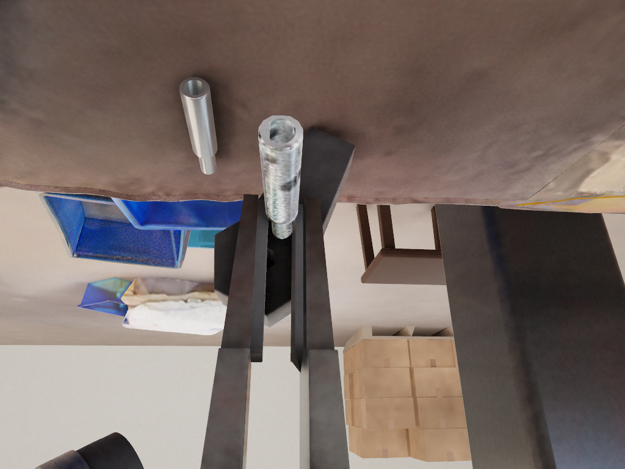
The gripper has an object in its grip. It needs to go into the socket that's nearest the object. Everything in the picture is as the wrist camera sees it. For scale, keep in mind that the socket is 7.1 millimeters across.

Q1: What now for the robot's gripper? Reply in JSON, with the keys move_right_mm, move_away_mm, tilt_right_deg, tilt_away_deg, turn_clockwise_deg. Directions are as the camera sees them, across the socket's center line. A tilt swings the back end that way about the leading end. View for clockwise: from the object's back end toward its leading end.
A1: {"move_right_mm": -6.3, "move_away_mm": -6.8, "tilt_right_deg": -1, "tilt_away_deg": 1, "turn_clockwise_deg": 0}
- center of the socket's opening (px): (264, 258)
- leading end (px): (282, 230)
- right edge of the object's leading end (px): (292, 229)
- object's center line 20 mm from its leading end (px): (281, 200)
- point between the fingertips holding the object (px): (280, 212)
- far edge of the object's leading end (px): (281, 221)
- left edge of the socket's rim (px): (253, 259)
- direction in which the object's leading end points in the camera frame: [-0.06, 0.38, 0.92]
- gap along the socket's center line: 4 mm
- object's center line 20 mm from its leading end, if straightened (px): (281, 199)
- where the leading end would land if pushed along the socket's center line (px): (282, 235)
